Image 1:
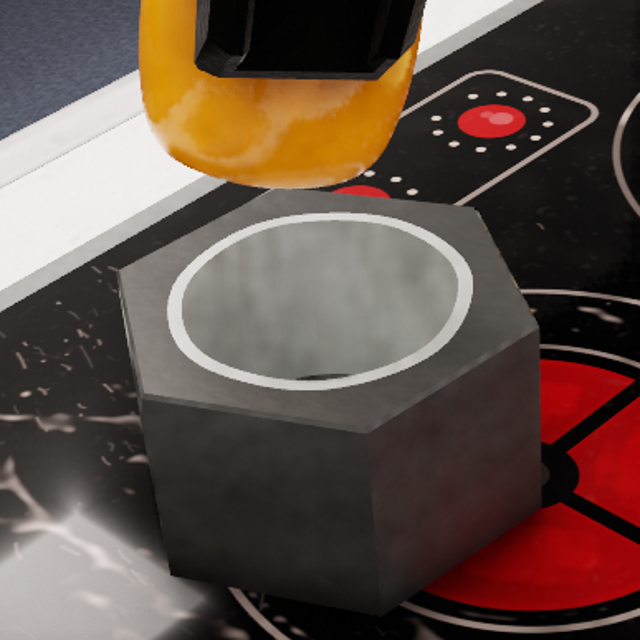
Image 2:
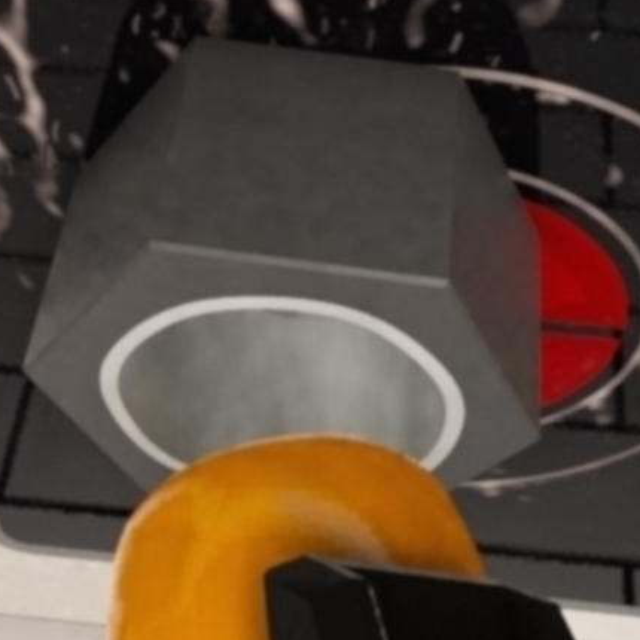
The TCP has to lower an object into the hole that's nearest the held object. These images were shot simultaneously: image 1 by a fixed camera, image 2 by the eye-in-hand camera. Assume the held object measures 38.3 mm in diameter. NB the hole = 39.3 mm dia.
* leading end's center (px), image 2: (277, 494)
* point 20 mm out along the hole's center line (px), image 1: (306, 173)
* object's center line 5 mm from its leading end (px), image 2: (285, 538)
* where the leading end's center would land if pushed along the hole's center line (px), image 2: (296, 354)
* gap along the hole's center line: 18 mm
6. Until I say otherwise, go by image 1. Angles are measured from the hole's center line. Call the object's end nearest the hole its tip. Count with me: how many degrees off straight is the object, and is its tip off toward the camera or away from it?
7 degrees, toward the camera.
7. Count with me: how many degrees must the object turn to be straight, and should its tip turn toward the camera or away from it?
7 degrees, away from the camera.
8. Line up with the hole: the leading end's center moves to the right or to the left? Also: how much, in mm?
right, 6 mm
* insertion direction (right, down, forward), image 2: [0.11, -0.79, 0.60]
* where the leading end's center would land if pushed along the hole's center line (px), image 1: (271, 262)
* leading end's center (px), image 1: (259, 153)
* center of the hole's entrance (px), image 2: (280, 408)
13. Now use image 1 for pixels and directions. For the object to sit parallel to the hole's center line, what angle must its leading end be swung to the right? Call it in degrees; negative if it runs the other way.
+14
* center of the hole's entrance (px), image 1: (317, 295)
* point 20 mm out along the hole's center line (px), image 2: (260, 557)
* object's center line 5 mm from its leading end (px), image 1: (264, 120)
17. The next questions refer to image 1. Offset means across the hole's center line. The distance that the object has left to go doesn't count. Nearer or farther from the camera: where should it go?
nearer
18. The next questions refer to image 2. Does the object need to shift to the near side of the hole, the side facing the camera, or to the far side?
far
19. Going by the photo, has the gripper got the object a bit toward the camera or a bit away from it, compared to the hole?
A bit toward the camera, 11 mm.
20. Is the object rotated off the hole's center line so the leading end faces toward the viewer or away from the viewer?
toward
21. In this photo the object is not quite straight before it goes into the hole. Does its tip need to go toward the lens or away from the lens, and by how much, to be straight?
Away from the lens, 3°
